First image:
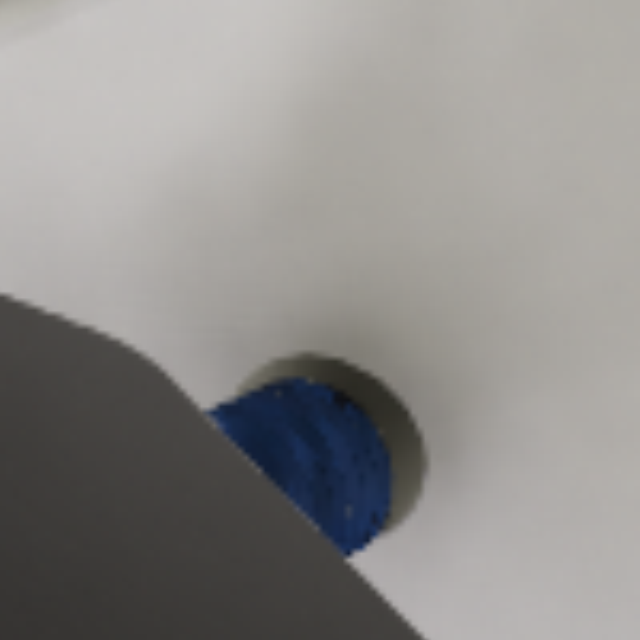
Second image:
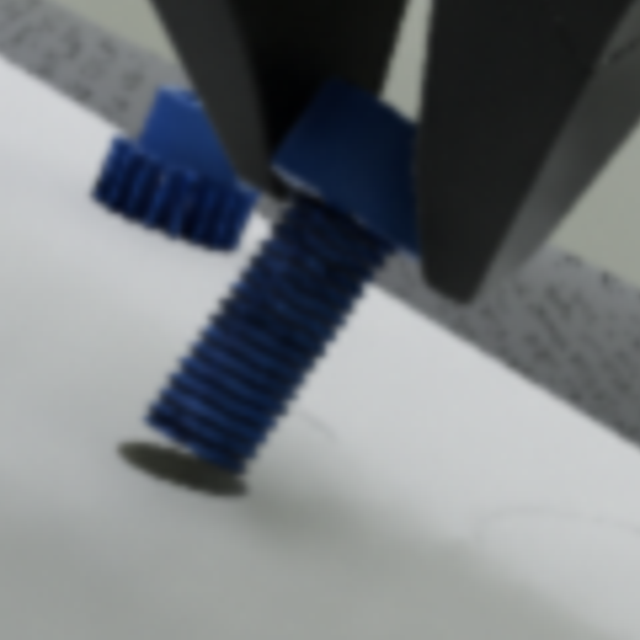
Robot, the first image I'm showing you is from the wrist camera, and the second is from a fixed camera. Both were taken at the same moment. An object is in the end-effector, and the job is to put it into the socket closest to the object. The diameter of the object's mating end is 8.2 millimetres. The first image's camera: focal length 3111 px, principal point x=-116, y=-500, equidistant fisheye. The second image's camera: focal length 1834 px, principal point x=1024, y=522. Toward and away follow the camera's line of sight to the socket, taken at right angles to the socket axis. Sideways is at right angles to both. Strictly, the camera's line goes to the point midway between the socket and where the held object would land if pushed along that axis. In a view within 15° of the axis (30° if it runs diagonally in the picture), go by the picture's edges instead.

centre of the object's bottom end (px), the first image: x=308, y=470
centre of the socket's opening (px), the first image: x=324, y=450
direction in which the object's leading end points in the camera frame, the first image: [0.60, 0.02, 0.80]
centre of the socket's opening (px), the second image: x=185, y=468
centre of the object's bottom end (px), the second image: x=192, y=446
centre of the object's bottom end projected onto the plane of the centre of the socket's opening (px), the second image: x=184, y=467
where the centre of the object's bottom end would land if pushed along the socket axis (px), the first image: x=323, y=451
